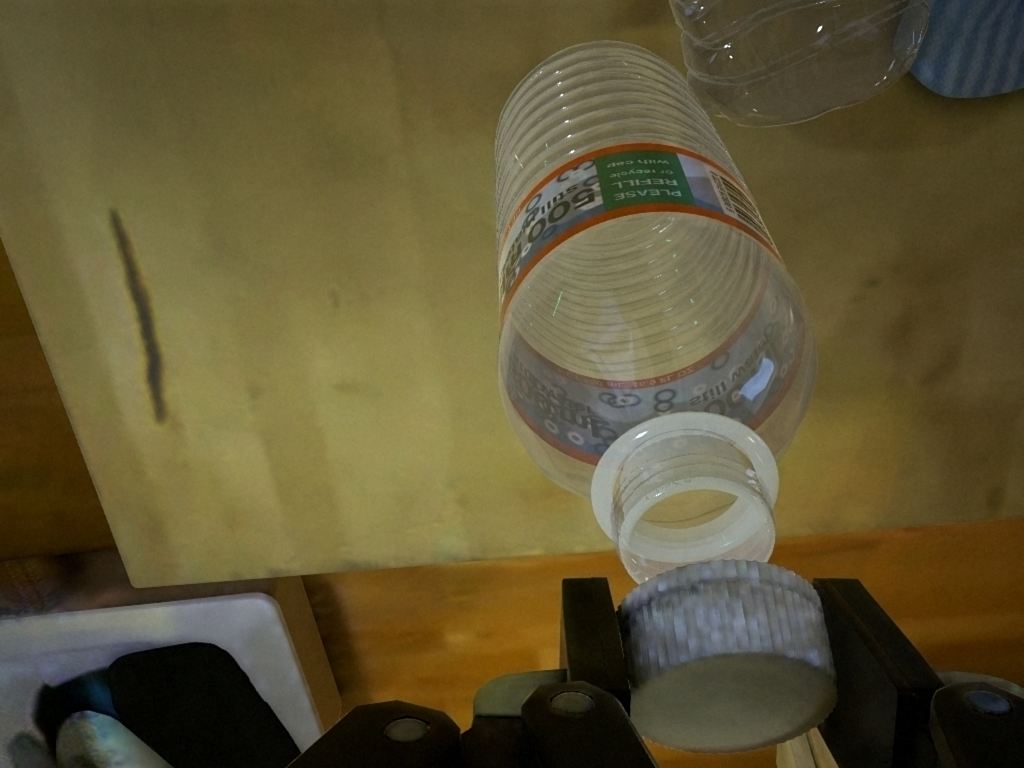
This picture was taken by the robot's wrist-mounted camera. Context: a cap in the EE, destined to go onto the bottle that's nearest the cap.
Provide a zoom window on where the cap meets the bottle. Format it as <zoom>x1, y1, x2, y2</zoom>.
<zoom>640, 388, 1020, 768</zoom>
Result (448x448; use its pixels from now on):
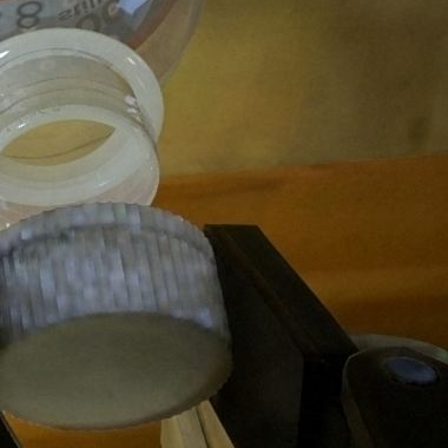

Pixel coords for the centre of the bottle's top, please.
(67, 184)

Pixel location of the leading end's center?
(89, 269)

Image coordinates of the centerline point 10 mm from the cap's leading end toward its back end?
(100, 341)

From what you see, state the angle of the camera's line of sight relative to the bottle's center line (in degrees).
42

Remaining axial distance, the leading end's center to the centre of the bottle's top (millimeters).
17 mm

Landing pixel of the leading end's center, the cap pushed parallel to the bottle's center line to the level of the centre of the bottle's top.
(68, 182)

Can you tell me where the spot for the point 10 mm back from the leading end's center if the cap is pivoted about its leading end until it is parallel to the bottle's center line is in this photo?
(103, 329)

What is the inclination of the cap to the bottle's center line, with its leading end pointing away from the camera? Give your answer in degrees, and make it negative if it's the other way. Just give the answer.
-13

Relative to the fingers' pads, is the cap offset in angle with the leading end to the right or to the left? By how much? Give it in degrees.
1 deg left

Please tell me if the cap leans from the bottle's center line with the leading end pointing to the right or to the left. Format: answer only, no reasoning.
Right

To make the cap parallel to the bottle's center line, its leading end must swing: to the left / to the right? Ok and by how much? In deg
3 deg left
